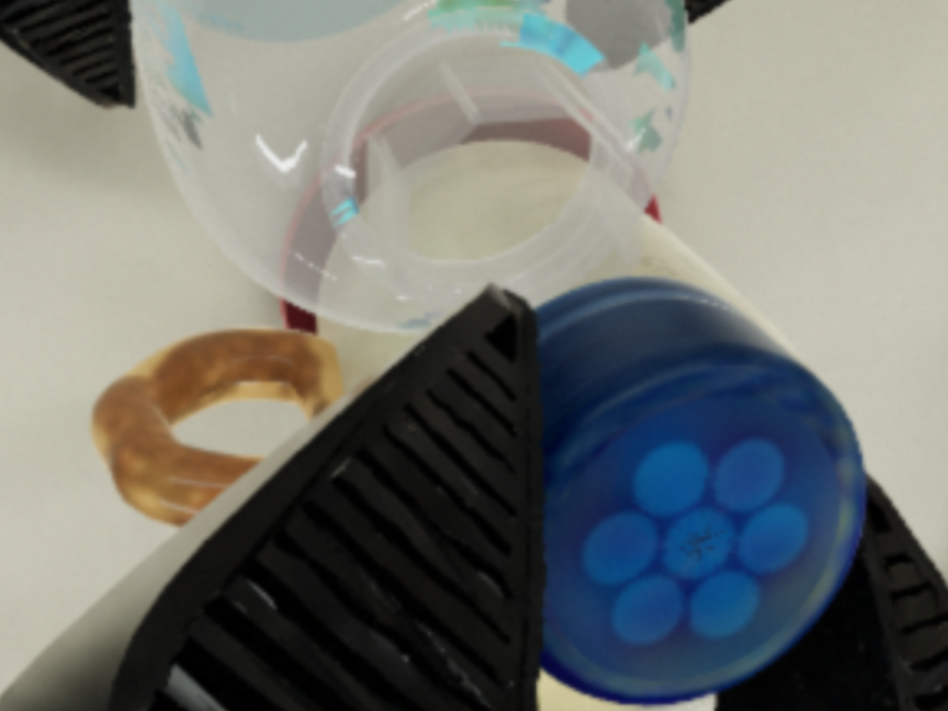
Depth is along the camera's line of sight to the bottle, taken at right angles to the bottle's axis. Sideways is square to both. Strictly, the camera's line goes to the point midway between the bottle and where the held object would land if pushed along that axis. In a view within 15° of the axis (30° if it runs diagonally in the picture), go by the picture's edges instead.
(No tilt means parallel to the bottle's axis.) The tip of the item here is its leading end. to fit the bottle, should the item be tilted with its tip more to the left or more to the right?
right

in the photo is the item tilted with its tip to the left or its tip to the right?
left

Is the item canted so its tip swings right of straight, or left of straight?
Left

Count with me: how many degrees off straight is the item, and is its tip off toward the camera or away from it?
5 degrees, away from the camera.

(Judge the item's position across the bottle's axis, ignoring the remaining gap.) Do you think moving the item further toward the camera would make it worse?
No

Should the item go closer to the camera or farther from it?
Closer
